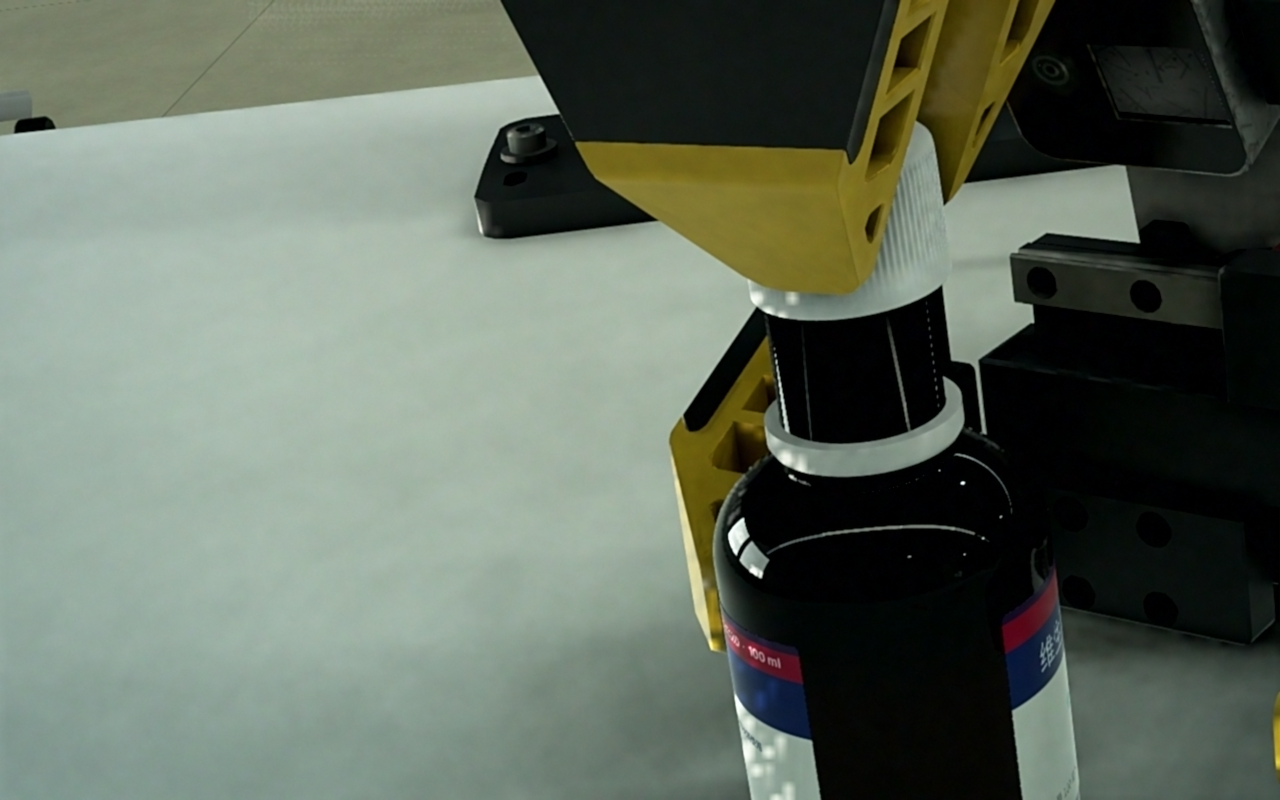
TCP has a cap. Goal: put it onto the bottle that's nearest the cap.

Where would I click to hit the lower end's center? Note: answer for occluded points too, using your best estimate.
(851, 281)

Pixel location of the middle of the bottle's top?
(846, 288)

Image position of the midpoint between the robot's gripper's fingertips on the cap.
(858, 249)

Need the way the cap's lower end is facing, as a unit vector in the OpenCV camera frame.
[0.17, 0.91, 0.38]

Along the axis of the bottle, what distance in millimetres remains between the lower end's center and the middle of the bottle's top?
2.3 mm

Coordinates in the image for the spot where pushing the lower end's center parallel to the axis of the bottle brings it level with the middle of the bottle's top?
(853, 297)

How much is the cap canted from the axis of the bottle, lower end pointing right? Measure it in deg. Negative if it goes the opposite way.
1

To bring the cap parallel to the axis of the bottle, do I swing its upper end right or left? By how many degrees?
right, 1°

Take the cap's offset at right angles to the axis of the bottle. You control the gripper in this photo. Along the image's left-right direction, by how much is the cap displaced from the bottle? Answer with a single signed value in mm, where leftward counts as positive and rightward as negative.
-0.8 mm

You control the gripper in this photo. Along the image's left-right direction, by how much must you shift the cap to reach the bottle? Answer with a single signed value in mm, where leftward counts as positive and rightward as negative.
+0.8 mm

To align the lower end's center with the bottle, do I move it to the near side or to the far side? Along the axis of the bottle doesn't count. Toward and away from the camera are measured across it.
far side

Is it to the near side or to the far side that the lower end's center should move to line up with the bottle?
far side
